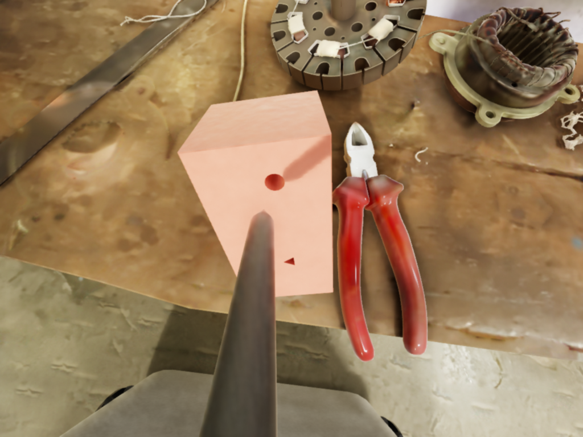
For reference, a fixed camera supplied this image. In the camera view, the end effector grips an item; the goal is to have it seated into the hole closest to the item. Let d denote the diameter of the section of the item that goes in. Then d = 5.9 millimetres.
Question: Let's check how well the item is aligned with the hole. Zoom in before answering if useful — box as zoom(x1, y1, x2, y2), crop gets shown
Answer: zoom(190, 170, 350, 330)
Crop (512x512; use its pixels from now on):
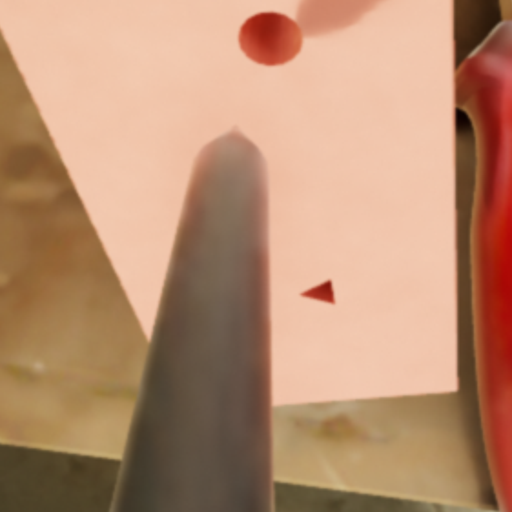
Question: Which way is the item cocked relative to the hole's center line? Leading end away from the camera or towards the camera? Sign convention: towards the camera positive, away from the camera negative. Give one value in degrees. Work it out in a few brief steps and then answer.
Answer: If it were straight, the item would be seen about 40° from end-on
It's seen about 18° from end-on
Its back end leans 40 - 18 = 22° towards the camera, so its leading end points away from the camera
=> -22
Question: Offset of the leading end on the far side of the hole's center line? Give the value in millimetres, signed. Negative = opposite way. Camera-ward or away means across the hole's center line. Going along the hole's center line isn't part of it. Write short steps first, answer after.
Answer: Leading end at (235, 124), hole at (270, 39)
Gap along the axis ≈ 15.5 mm
Pushed straight in, it lands at (245, 30)
Its miss has a component of 6.5 px towards the camera
Scale that way ≈ 7.9 px/mm
Offset = 6.5 / 7.9 = 0.8 mm
=> -0.8
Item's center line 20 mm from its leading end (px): (226, 218)
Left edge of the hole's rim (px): (237, 36)
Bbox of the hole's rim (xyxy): [238, 12, 302, 65]
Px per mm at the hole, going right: 9.4
